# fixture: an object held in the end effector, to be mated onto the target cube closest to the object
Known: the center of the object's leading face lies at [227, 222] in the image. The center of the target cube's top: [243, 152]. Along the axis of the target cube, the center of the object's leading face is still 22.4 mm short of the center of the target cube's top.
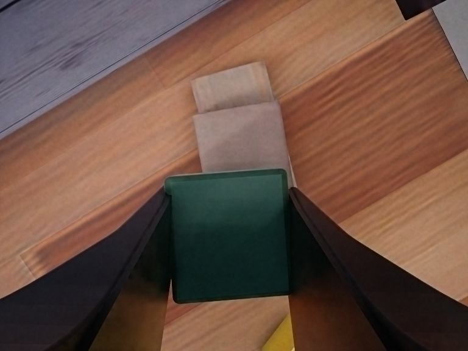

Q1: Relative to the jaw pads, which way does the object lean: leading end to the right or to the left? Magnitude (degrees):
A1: 0 degrees
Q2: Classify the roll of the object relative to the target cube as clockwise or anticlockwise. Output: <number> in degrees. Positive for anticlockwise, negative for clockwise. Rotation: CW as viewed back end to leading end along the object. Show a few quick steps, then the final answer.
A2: Across its leading end, its midline runs from [177, 226] to [277, 219]
Matched to the target cube, that would run from [178, 232] to [277, 213]
So it's rolled about 6° clockwise
Answer: -6
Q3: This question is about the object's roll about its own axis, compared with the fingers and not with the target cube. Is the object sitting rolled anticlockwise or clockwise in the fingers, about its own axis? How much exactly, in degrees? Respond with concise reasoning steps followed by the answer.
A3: Across its leading end, its midline runs from [177, 226] to [277, 219]
Square in the fingers, that would run from [177, 221] to [277, 223]
So it's rolled about 6° anticlockwise
Answer: anticlockwise, 6 degrees
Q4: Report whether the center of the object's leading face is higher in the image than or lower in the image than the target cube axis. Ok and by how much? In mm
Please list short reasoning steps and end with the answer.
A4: Leading end at [227, 222], target cube at [243, 152]
Gap along the axis ≈ 22.4 mm
Pushed straight on, it lands at [226, 208]
Its miss has a component of 55.7 px toward the bottom of the picture
Scale that way ≈ 3.06 px/mm
Offset = 55.7 / 3.06 = 18.2 mm
Answer: lower, 18.2 mm
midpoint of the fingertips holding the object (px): [226, 196]
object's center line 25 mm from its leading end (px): [229, 235]
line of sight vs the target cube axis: 5 degrees
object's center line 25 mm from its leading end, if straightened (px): [229, 244]
